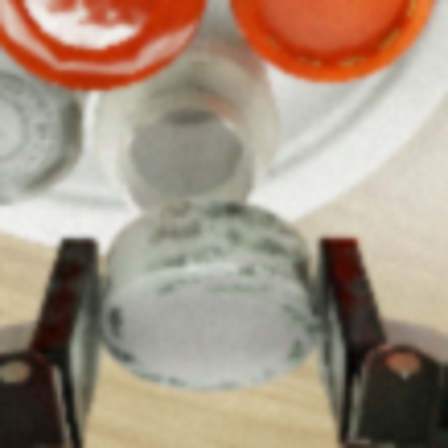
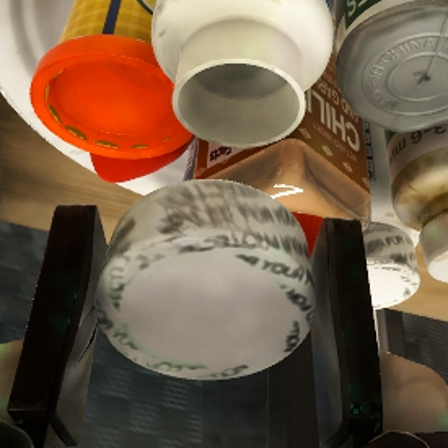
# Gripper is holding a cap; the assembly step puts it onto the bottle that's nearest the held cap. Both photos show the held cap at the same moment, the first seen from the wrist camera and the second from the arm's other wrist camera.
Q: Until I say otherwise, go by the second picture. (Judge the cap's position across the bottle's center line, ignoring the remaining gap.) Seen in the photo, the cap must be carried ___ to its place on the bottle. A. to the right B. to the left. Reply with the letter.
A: A
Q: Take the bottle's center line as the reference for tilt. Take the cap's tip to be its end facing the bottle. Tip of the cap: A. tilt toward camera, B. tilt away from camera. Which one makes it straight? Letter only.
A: A
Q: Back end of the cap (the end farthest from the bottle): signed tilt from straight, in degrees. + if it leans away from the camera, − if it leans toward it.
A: -19°
